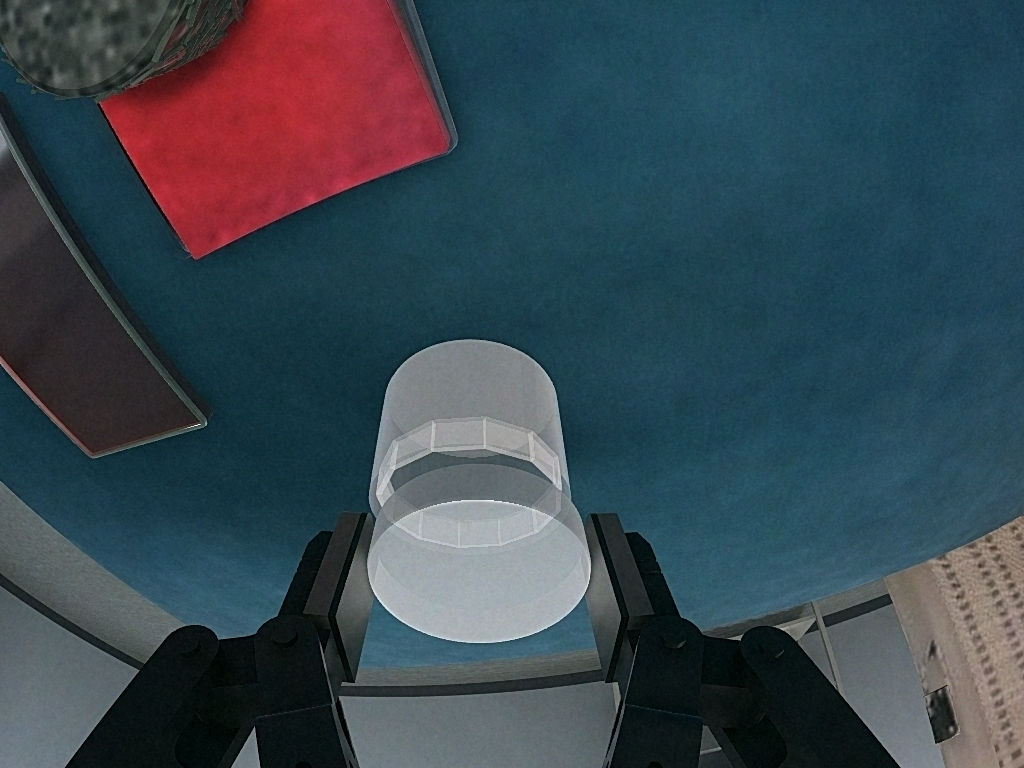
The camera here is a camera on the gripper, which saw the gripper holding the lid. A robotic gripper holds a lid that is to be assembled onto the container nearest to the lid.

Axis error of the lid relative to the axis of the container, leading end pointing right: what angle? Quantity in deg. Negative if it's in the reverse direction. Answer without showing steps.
0.6

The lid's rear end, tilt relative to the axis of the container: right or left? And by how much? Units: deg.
0.6° left

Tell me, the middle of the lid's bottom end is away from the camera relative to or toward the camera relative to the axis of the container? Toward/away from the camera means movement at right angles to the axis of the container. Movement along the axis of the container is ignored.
Away

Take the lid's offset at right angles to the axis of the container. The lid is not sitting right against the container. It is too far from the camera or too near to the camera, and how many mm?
Too far from the camera, by 7.0 mm.

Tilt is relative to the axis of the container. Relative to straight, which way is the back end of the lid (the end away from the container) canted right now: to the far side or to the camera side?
Camera side

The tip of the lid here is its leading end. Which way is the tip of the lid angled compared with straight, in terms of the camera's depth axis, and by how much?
Away from the camera, 15.6°

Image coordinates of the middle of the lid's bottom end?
(479, 547)

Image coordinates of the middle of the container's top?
(469, 503)

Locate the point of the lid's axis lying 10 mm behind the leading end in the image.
(479, 576)

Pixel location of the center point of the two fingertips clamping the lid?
(479, 551)

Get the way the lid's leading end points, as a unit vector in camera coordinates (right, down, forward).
[-0.05, -0.47, 0.88]

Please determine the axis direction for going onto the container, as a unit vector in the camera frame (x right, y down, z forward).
[-0.04, -0.69, 0.72]

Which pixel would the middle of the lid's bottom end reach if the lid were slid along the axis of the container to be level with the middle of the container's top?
(478, 518)
